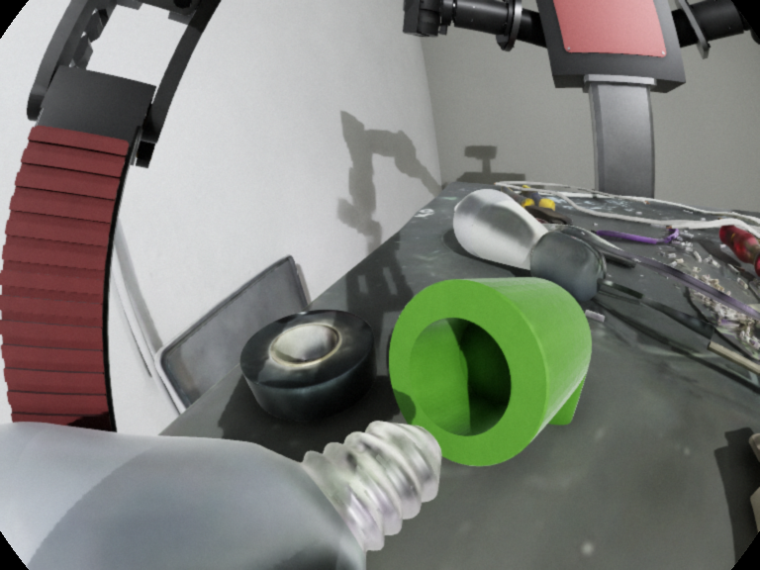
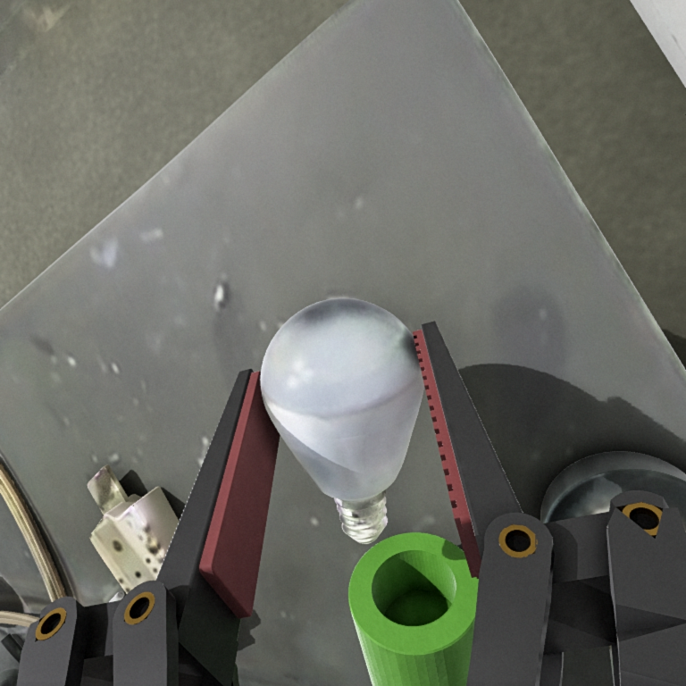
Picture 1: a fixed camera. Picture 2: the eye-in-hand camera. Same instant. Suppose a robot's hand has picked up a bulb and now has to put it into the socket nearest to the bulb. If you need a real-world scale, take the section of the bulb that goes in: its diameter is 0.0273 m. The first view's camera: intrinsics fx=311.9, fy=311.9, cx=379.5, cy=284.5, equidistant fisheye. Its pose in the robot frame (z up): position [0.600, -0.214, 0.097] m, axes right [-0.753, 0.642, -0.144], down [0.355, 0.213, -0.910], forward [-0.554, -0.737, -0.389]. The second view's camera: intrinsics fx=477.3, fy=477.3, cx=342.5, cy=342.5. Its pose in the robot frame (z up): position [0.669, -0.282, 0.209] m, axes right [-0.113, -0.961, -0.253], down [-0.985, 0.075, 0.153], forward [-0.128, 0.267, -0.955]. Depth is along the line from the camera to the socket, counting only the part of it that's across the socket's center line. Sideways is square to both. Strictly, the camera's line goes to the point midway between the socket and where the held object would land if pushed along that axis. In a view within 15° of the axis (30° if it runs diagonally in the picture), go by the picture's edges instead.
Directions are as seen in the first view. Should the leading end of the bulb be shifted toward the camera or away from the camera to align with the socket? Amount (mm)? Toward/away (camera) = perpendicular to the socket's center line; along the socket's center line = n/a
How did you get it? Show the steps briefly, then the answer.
The first view: leading end at (428, 441), socket at (454, 378)
The second view: leading end at (367, 539), socket at (413, 585)
Let g be the gap along the axis, d the offset away from the first view's camera, and s the offset downward in the first view
s ≈ 9.3 mm
In the first view it looks 8.1 mm out along the axis: 0.64 g + 0.77 d - 0.07 s = 8.1
In the second view it looks -13.1 mm across the axis (right is positive): 0.84 d - 0.55 s = -13.1
Solving: g = 25.1 mm, d = -9.5 mm
Answer: 9.5 mm away
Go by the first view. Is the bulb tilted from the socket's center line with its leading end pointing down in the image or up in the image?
Up
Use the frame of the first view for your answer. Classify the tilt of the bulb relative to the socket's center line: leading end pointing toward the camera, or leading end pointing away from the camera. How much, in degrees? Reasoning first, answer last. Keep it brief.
If it were straight, the bulb would be seen about 49° from end-on
It's seen about 59° from end-on
Its rear end leans 59 - 49 = 10° away from the camera, so its leading end points toward the camera
Answer: 10° toward
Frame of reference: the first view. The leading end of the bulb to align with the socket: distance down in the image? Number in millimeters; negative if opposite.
-9.3
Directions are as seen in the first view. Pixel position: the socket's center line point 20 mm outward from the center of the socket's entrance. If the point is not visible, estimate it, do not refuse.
(396, 402)
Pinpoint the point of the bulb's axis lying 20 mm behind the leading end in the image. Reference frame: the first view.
(330, 507)
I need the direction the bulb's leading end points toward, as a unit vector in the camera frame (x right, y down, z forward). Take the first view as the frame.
[0.76, -0.25, 0.60]
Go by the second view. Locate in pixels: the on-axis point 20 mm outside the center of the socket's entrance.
(406, 549)
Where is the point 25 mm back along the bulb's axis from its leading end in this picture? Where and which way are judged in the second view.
(357, 477)
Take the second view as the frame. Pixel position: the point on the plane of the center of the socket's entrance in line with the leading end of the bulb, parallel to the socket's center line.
(378, 585)
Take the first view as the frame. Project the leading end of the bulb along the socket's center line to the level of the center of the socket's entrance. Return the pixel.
(499, 397)
